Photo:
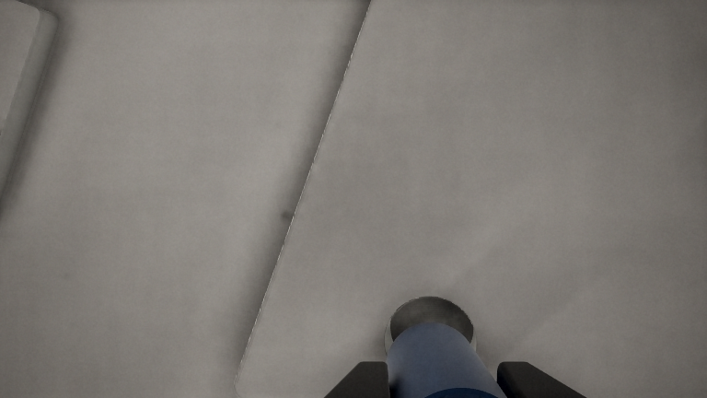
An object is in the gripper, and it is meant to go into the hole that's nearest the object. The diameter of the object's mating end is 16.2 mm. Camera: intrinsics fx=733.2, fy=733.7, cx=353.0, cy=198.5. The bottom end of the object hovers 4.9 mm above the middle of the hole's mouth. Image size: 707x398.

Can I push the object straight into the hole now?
No. Tilt the object's tail end 5° left and 3° down in the image, pivoting on its leading end. Shift the object 3.4 mm up in the image. Then slide it straight in.
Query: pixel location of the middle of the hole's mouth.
(430, 342)
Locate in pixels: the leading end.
(431, 367)
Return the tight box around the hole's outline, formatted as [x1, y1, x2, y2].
[384, 296, 476, 387]
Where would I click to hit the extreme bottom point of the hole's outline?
(430, 387)
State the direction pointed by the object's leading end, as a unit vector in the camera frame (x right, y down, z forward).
[0.04, 0.03, 1.00]
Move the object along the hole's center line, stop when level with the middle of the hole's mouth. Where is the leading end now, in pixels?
(431, 360)
